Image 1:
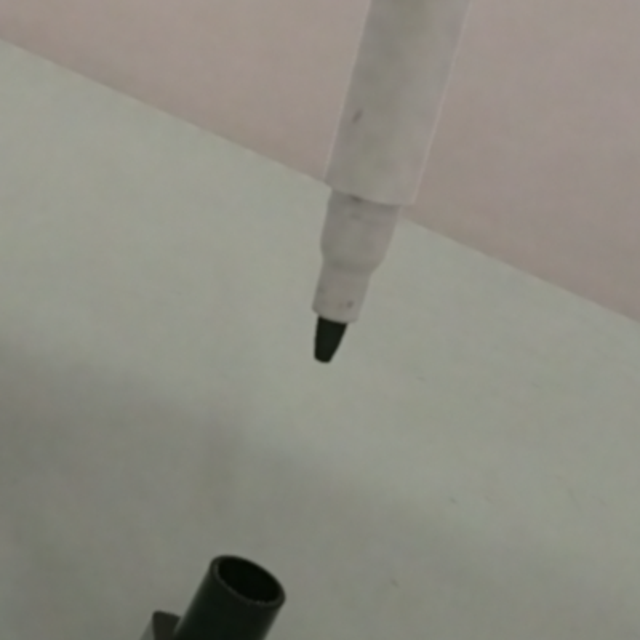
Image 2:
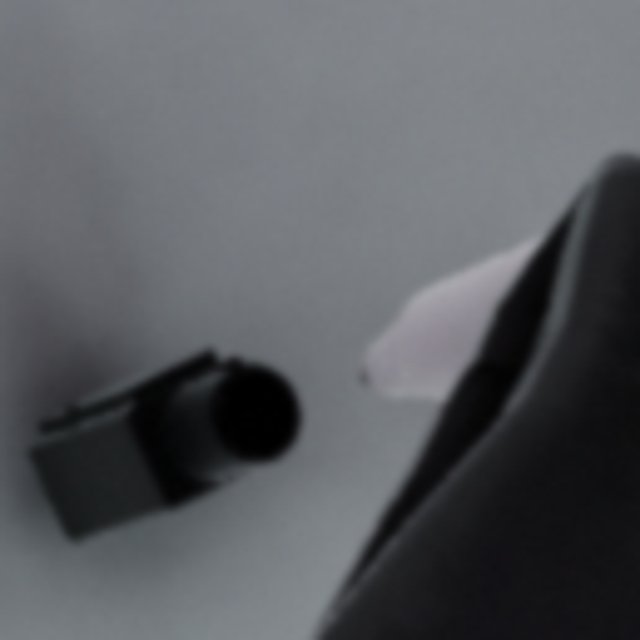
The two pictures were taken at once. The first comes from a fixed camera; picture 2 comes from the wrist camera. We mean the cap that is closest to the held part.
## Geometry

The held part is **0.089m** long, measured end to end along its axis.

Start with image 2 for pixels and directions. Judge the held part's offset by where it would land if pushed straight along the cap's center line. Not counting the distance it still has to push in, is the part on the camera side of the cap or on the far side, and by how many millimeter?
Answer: On the camera side, 3.6 mm.

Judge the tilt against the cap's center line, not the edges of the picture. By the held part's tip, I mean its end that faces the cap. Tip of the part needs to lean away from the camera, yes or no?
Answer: No

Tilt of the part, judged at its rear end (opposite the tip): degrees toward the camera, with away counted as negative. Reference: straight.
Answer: 11°
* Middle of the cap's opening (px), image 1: (248, 580)
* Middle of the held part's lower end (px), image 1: (321, 361)
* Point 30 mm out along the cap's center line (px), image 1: (368, 343)
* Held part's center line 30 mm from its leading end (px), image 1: (400, 72)
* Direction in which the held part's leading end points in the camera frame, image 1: [-0.22, 0.93, 0.31]
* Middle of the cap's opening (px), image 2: (256, 413)
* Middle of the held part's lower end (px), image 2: (370, 374)
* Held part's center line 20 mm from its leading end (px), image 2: (458, 340)
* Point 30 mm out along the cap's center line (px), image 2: (425, 350)
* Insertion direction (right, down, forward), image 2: [-0.57, 0.23, 0.79]
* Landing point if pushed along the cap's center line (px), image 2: (224, 428)
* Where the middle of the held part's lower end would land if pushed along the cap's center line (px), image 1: (218, 570)

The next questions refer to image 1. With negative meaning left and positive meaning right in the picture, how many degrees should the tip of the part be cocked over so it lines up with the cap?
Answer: -10°

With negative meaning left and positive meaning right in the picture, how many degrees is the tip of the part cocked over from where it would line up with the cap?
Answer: 10°
